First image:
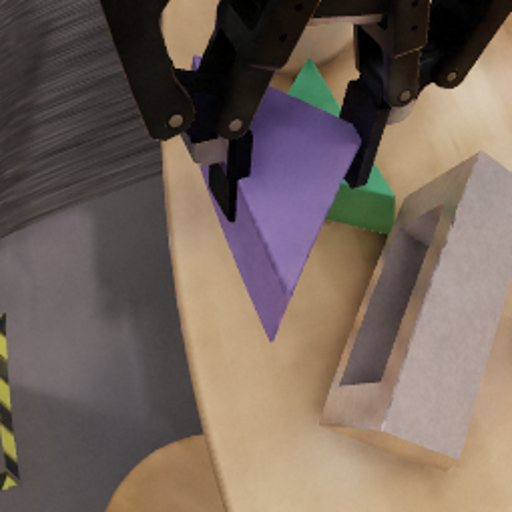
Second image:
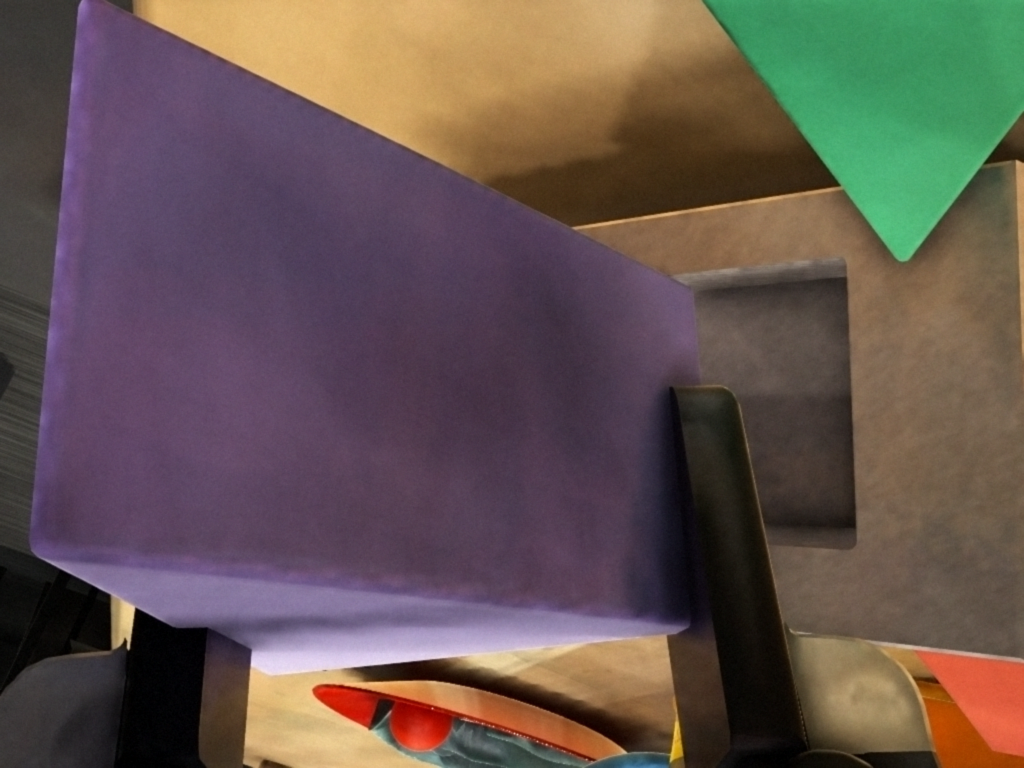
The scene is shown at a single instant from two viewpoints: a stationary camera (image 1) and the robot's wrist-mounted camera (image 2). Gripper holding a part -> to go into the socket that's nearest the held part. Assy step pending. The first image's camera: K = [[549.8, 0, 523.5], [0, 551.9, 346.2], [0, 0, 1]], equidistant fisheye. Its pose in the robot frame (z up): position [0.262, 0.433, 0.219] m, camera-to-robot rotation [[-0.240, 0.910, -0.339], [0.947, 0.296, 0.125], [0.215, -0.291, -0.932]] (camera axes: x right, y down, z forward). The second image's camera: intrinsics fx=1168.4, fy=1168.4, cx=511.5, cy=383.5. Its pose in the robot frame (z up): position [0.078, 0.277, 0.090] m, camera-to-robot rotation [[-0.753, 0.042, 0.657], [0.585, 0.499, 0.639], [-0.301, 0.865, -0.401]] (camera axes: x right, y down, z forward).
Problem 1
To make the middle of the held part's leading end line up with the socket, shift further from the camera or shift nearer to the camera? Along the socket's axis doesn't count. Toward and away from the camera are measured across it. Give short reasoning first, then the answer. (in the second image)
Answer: The second image: leading end at [459, 503], socket at [619, 407]
The first image: leading end at [318, 233], socket at [390, 294]
Let g be the gap along the axis, d the offset away from the second image's camera, and s the offset downward in the second image
s ≈ 11.7 mm
In the second image it looks 20.6 mm out along the axis: 0.59 g + 0.81 d - 0.04 s = 20.6
In the first image it looks 33.2 mm out along the axis: 0.94 g - 0.15 d - 0.31 s = 33.2
Solving: g = 38.8 mm, d = -2.3 mm
Answer: Further
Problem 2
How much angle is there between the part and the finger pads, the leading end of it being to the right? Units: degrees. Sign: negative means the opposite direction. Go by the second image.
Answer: 44
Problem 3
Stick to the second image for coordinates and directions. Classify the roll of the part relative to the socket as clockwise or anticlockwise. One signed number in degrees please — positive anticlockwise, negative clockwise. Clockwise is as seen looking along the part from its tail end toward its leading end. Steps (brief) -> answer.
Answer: Across its leading end, its midline runs from [456, 361] to [462, 656]
Matched to the socket, that would run from [476, 357] to [441, 656]
So it's rolled about 11° anticlockwise
Answer: 11
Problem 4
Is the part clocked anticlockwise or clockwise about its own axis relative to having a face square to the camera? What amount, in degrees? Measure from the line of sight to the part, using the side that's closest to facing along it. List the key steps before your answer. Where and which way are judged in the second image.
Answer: Across its leading end, its midline runs from [456, 361] to [462, 656]
Square to the camera, that would run from [487, 357] to [431, 653]
So it's rolled about 16° anticlockwise
Answer: Anticlockwise, 16°
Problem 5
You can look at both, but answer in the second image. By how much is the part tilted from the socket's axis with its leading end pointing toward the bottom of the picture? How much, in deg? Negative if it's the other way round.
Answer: 12
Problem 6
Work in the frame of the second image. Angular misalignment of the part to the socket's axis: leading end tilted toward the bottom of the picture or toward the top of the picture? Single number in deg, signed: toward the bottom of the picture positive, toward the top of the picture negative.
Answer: 12
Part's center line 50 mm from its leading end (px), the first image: [195, 178]
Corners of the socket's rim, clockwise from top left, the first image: [398, 227], [446, 201], [380, 382], [338, 386]
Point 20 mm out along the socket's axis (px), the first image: [347, 271]
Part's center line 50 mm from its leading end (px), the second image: [101, 437]
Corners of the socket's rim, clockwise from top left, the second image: [440, 300], [847, 255], [856, 550], [446, 523]
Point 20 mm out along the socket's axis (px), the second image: [536, 410]
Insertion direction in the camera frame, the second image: [0.66, 0.00, 0.75]
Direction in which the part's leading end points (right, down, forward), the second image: [0.66, 0.20, 0.73]
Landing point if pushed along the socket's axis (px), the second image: [636, 483]
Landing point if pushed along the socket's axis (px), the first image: [406, 282]
